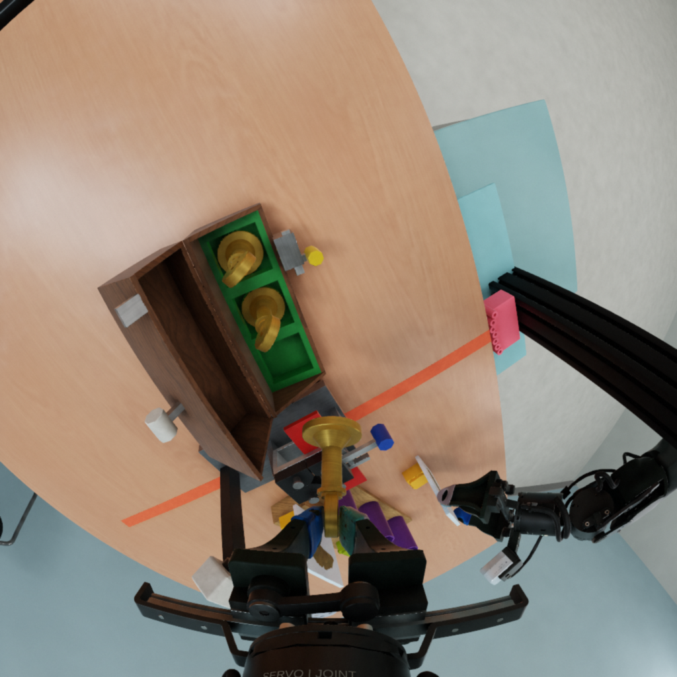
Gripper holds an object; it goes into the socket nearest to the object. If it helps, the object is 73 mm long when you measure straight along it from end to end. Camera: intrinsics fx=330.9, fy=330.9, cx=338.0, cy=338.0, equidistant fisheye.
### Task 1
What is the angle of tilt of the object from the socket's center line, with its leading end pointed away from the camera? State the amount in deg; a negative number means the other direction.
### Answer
-19

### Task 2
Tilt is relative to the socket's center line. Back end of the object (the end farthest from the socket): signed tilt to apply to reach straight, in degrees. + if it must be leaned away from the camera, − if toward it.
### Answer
-19°

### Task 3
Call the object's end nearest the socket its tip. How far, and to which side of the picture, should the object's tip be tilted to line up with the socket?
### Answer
18° to the left

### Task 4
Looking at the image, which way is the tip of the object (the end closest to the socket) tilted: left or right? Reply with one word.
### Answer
right

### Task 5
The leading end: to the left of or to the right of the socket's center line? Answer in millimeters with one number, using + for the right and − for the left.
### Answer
18.3

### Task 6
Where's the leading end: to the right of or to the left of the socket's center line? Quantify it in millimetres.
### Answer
right, 18.3 mm

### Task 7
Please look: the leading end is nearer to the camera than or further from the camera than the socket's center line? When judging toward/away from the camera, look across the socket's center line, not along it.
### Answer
nearer

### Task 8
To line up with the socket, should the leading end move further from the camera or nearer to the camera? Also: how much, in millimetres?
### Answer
further, 3.1 mm

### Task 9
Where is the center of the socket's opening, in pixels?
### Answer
(285, 359)

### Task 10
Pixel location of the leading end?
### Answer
(332, 429)

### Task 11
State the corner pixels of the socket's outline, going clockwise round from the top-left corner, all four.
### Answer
(255, 349), (298, 331), (313, 368), (273, 384)

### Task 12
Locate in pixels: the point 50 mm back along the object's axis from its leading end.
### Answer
(331, 501)

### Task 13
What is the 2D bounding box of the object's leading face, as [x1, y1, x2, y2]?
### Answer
[302, 415, 361, 441]

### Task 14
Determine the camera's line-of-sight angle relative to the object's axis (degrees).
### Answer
64°

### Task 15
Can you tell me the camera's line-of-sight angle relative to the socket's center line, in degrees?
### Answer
30°

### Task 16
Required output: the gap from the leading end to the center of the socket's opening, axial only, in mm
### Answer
112.8 mm

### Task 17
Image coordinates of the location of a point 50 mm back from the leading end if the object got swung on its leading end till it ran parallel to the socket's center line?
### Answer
(353, 485)

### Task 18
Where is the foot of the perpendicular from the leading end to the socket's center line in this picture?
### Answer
(307, 440)

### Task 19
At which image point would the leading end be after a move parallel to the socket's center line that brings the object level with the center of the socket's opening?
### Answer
(303, 351)
